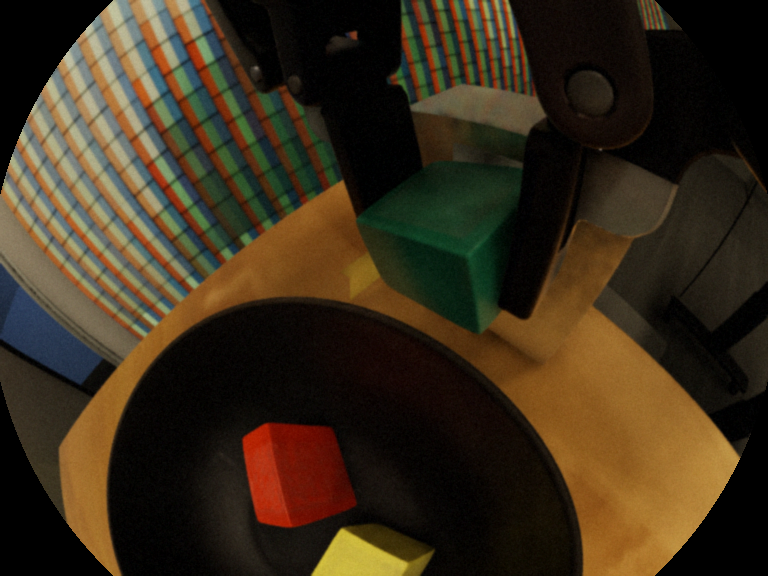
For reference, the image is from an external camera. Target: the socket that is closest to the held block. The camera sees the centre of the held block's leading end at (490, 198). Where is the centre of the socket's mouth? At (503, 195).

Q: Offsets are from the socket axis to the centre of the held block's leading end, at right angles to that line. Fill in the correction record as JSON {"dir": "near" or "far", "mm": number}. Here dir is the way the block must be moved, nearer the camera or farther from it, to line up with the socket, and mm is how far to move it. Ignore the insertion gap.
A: {"dir": "near", "mm": 1.4}

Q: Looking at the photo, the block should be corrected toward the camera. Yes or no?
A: Yes

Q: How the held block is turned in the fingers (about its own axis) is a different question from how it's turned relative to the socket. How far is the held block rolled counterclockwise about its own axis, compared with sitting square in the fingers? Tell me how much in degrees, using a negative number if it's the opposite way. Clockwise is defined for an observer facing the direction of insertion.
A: 12

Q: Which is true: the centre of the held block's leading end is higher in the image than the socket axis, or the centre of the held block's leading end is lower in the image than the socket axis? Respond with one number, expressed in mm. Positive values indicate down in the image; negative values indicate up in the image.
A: -2.0

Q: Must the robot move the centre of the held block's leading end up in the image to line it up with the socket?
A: no

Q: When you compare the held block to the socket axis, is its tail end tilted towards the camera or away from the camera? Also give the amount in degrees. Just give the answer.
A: 0°

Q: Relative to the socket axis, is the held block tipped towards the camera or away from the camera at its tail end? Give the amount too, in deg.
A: 0°

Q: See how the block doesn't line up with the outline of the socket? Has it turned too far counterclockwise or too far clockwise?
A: counterclockwise

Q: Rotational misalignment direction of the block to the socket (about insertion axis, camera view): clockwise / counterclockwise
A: counterclockwise
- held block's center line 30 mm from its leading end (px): (421, 266)
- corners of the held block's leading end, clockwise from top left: (432, 158), (547, 169), (549, 248), (452, 220)
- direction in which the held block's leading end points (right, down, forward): [0.70, -0.66, 0.27]
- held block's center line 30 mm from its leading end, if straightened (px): (422, 267)
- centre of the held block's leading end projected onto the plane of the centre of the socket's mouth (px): (496, 193)
